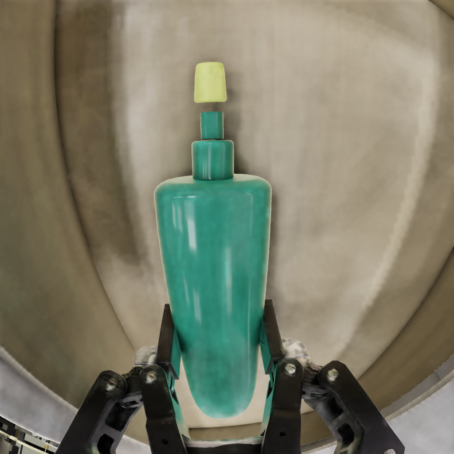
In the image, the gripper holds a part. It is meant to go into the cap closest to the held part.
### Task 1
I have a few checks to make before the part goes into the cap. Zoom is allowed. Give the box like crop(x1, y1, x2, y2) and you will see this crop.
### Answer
crop(160, 80, 260, 180)
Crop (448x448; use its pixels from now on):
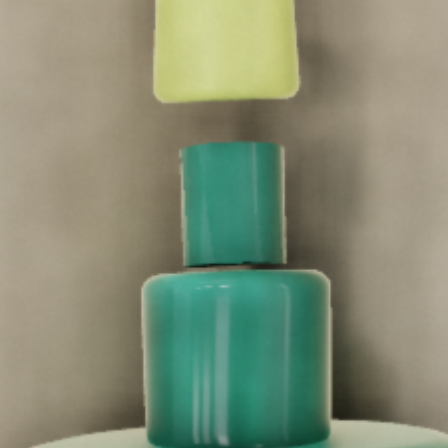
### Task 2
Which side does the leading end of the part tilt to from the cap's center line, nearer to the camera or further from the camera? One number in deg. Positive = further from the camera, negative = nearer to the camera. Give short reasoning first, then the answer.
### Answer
Leading end at (231, 148)
10 mm back along its center line: (234, 263)
If it were straight, that would be at (234, 261)
The difference has a component of 3.4 px nearer to the camera
At about 1.85 px/mm, that's 3.4 / 1.85 = 1.8 mm
Its tail end leans asin(1.8 / 10) = 10° that way, so its leading end points further from the camera
So: 10
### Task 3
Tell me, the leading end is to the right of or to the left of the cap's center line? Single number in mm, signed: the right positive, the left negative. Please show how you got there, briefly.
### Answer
Leading end at (231, 148), cap at (227, 99)
Gap along the axis ≈ 4.3 mm
Pushed straight in, it lands at (230, 99)
Its miss has a component of 3.4 px to the right
Scale that way ≈ 12.2 px/mm
Offset = 3.4 / 12.2 = 0.3 mm
So: 0.3
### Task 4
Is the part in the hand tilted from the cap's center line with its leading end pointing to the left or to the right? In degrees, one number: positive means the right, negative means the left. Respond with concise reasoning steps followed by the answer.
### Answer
Leading end at (231, 148)
10 mm back along its center line: (234, 263)
If it were straight, that would be at (234, 261)
The difference has a component of 0.6 px to the left
At about 11.75 px/mm, that's 0.6 / 11.75 = 0.1 mm
Its tail end leans asin(0.1 / 10) = 1° that way, so its leading end points to the right
So: 1
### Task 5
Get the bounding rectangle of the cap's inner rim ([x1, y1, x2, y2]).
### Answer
[167, 97, 285, 102]
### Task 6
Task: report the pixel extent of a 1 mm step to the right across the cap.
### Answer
12.3
